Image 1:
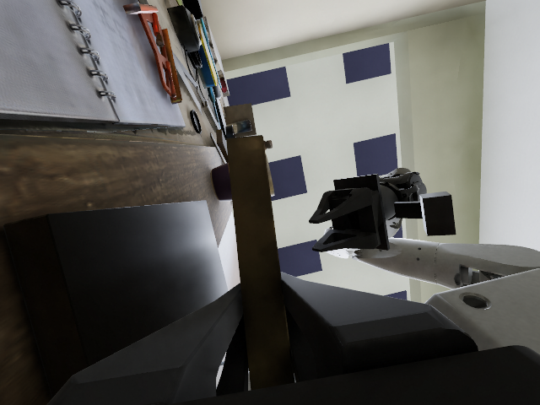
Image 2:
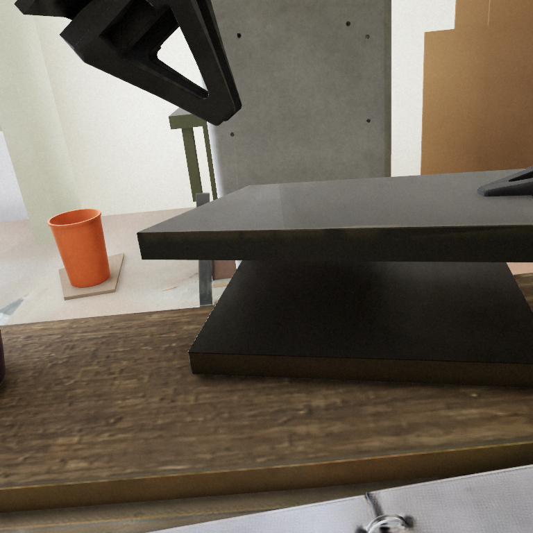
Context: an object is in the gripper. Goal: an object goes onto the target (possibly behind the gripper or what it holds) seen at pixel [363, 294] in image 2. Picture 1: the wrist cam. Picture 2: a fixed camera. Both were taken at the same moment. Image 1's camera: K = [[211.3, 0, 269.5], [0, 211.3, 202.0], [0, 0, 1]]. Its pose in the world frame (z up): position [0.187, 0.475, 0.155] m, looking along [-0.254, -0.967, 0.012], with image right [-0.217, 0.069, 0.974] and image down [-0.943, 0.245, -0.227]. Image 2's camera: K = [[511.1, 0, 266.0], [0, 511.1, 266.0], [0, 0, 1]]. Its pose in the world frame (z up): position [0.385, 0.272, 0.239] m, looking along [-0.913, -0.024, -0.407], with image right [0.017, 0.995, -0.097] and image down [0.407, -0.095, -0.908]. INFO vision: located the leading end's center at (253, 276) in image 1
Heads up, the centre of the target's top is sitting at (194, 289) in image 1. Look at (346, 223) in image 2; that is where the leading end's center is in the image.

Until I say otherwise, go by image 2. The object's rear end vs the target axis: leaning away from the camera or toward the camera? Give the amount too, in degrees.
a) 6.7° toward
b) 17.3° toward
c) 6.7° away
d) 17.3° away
c
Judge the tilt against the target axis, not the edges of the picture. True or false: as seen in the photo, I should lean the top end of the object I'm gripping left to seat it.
False
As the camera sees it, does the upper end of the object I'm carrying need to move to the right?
Yes
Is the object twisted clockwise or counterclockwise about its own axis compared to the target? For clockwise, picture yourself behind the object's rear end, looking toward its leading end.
clockwise
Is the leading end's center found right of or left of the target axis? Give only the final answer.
left
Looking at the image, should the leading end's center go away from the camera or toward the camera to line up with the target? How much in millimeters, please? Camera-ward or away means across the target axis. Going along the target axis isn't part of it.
toward, 4.7 mm
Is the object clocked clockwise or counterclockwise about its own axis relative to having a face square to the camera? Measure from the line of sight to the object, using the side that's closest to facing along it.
clockwise
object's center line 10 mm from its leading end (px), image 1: (265, 274)
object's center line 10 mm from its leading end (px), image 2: (345, 207)
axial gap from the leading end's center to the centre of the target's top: 46.8 mm
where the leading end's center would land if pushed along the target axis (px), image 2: (349, 290)
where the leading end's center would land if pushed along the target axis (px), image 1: (199, 289)
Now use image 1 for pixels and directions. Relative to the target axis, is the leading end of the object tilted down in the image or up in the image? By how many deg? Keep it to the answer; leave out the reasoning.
up, 5.2°
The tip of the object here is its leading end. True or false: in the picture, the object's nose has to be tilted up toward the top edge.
False
